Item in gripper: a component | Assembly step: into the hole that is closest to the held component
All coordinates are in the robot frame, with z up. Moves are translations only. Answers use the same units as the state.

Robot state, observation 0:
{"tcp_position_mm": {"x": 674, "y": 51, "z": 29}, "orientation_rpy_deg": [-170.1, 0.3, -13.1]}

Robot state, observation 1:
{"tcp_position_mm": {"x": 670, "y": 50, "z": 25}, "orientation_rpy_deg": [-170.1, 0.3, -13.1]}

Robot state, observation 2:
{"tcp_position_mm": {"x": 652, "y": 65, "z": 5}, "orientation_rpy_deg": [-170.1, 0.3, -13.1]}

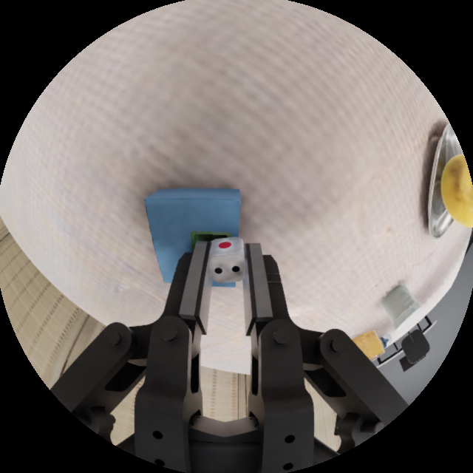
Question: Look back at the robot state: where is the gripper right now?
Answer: {"x": 652, "y": 65, "z": 5}
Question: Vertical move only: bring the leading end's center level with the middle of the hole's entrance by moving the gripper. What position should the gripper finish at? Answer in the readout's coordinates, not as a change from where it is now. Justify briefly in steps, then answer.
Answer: Now at {"x": 652, "y": 65, "z": 5}
Move by {"x": 0, "y": 0, "z": -2}
x: 652 + 0 = 652
y: 65 + 0 = 65
z: 5 - 2 = 3
Answer: {"x": 652, "y": 65, "z": 3}
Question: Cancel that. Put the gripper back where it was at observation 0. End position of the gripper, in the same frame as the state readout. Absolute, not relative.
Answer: {"x": 674, "y": 51, "z": 29}
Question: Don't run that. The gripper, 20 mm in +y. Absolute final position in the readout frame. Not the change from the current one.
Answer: {"x": 652, "y": 85, "z": 5}
